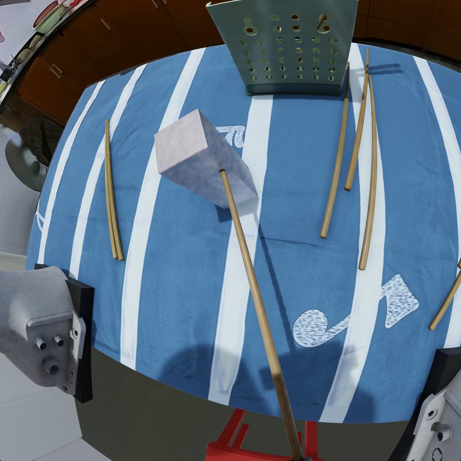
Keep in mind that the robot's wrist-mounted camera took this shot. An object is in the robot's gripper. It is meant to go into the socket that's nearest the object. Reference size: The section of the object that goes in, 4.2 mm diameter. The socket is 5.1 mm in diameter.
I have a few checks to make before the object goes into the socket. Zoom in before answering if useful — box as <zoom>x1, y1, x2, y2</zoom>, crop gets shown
<zoom>180, 120, 280, 220</zoom>
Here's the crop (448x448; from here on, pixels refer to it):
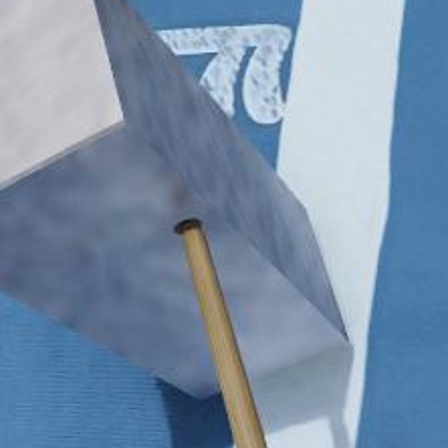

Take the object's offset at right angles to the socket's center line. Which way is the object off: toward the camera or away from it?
Toward the camera, 3 mm.

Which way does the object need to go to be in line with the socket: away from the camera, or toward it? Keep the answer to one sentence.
It needs to go away from the camera.

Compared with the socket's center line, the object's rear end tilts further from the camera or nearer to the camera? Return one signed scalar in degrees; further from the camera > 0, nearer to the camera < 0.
-1.3

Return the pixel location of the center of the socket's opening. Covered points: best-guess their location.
(188, 226)

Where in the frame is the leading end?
(190, 225)

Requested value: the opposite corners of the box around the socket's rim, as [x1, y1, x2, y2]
[173, 218, 203, 235]

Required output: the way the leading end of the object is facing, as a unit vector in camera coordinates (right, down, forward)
[-0.24, -0.93, 0.27]

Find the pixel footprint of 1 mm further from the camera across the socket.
2.9

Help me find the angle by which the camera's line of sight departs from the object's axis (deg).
58.8°

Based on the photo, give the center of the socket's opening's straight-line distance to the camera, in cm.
17.1 cm

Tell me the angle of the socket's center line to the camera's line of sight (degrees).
60.1°

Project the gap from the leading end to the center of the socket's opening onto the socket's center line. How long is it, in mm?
2 mm

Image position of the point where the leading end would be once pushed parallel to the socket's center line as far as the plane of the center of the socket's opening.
(188, 216)

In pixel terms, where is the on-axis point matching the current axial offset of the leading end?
(190, 235)

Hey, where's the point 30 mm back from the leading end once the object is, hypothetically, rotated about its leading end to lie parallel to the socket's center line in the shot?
(235, 389)

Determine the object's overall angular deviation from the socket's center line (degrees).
1.3°
